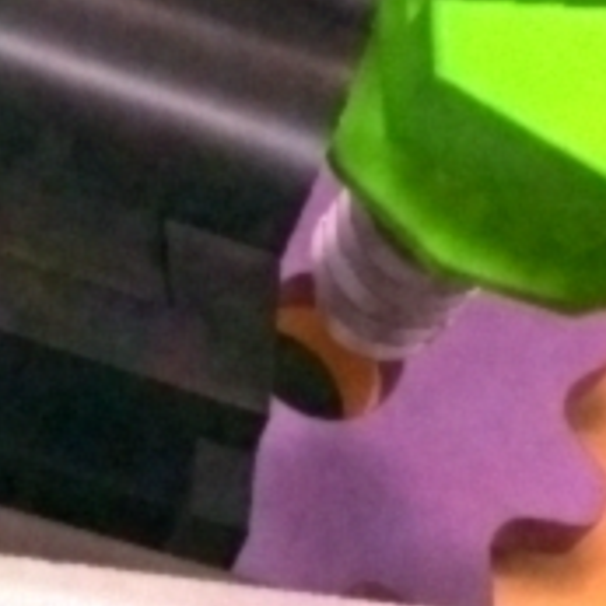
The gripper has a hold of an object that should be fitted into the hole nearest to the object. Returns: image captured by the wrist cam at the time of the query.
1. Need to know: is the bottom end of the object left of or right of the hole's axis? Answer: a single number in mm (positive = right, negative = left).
-1.5
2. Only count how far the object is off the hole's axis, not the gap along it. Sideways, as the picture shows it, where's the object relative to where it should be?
Too far left
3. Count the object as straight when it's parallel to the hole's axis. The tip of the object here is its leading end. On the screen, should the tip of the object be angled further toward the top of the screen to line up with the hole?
No
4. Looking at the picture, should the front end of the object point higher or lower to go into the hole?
lower
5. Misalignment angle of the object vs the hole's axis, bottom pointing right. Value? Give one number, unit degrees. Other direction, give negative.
-1
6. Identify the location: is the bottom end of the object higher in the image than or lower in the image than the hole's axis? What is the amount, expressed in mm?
4.9 mm lower
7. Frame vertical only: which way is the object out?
Toward the bottom
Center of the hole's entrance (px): [327, 344]
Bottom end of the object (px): [378, 292]
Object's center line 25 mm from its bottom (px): [469, 181]
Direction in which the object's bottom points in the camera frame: [-0.23, 0.36, 0.90]
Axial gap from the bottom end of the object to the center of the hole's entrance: 23.7 mm
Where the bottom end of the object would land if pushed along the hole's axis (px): [310, 398]
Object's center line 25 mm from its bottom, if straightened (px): [464, 160]
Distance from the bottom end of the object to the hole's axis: 5.2 mm
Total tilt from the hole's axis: 4°
